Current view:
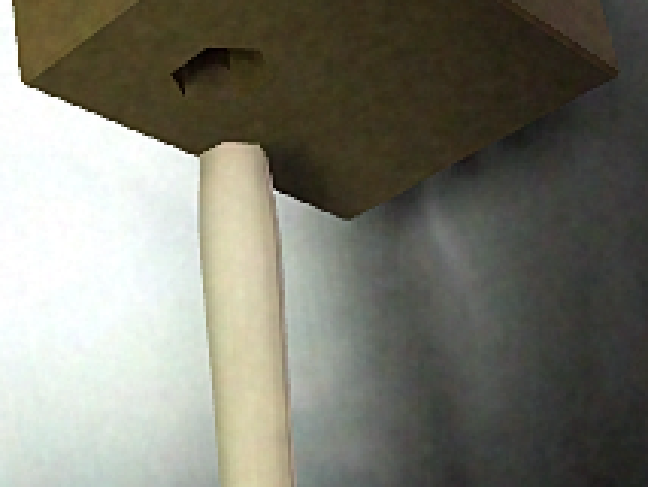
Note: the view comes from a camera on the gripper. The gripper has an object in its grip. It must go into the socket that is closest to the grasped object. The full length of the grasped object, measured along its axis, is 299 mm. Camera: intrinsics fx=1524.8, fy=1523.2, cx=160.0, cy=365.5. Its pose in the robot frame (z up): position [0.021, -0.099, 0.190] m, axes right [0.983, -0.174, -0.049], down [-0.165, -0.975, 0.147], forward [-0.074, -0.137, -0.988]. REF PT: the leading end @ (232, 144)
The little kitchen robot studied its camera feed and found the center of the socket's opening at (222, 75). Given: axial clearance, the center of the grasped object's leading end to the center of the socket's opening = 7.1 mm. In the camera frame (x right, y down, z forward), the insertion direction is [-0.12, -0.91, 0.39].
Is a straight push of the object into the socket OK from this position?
Not yet. Swing the object's back end 5° to the right and 4° toward the viewer, pivoting on its leading end. Then guide it straight in.

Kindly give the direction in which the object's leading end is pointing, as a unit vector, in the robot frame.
[0.08, 0.89, -0.45]

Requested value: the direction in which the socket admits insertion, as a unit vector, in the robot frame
[0.00, 0.86, -0.51]
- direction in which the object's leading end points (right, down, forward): [-0.05, -0.95, 0.32]
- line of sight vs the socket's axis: 57°
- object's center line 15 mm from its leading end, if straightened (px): (259, 303)
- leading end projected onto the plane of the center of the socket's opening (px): (221, 74)
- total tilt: 6°
